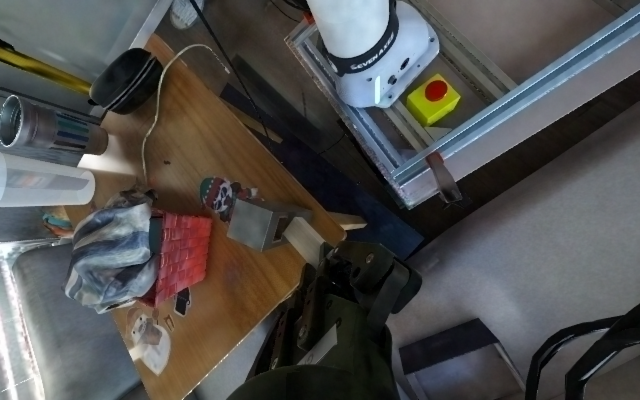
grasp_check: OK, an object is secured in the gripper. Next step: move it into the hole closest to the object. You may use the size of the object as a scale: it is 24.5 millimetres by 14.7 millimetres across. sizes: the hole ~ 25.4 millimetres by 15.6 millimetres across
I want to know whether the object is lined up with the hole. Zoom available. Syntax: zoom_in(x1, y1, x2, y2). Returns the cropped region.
zoom_in(250, 170, 350, 270)
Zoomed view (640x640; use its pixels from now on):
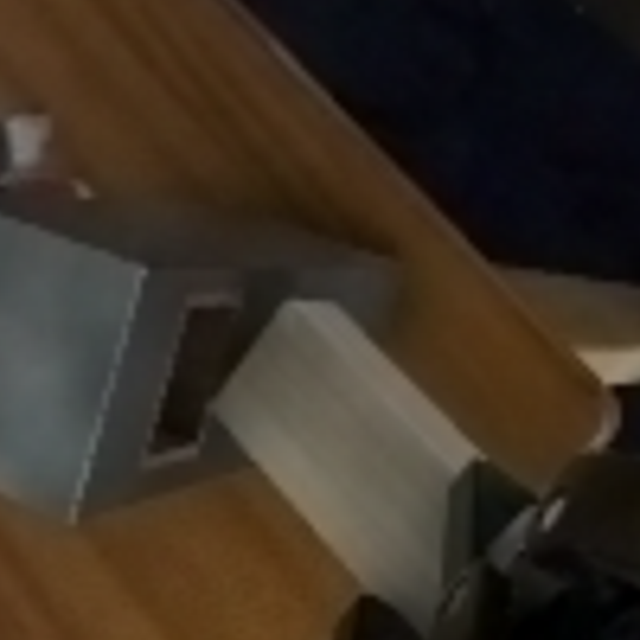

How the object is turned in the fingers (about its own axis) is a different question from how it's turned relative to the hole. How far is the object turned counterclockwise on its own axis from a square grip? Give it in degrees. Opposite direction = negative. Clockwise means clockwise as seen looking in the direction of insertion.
1

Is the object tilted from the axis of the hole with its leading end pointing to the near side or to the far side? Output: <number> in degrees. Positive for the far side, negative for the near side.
4

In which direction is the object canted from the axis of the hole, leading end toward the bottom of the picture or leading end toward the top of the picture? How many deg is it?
23° up

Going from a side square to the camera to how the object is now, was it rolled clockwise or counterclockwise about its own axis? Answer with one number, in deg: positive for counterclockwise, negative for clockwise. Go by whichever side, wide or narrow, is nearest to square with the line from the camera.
25

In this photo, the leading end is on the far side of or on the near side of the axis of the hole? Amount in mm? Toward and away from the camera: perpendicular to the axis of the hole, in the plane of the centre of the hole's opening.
Can't tell exactly from this view: somewhere between 5.0 mm to the far side and 15.0 mm to the far side. A closer look or another angle would help.
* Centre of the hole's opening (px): (193, 378)
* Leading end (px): (271, 353)
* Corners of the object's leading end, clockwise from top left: (286, 297), (333, 300), (257, 404), (206, 407)
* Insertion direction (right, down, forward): [-0.90, -0.28, 0.34]
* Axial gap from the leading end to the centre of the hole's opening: 6.2 mm
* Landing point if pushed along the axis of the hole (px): (241, 341)
